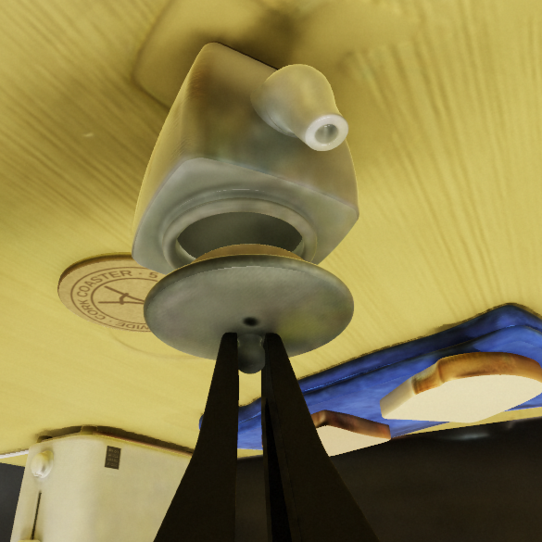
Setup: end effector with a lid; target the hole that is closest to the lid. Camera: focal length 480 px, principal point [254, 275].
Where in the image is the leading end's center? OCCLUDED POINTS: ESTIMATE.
[248, 281]

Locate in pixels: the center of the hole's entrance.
[240, 254]

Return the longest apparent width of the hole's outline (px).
132 px

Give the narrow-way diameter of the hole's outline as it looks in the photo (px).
74 px

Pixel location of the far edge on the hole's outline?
[241, 287]

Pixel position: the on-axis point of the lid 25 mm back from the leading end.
[250, 365]

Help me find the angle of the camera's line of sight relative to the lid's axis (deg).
58°

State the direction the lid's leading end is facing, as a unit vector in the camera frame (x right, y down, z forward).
[-0.03, -0.84, 0.54]

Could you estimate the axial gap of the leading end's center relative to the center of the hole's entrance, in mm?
15 mm

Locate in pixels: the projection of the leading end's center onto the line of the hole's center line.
[240, 297]

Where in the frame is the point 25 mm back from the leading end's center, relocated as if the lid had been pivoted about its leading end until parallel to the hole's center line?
[250, 366]

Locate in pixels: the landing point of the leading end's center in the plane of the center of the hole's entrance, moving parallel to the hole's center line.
[247, 237]

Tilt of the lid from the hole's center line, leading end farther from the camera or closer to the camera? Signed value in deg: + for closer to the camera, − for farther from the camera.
-1

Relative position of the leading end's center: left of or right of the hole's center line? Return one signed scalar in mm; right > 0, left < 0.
2

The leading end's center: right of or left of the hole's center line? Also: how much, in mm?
right, 2 mm

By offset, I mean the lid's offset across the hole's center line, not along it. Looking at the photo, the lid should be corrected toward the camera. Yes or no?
No

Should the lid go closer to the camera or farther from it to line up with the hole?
Farther

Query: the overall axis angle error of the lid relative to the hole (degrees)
1°
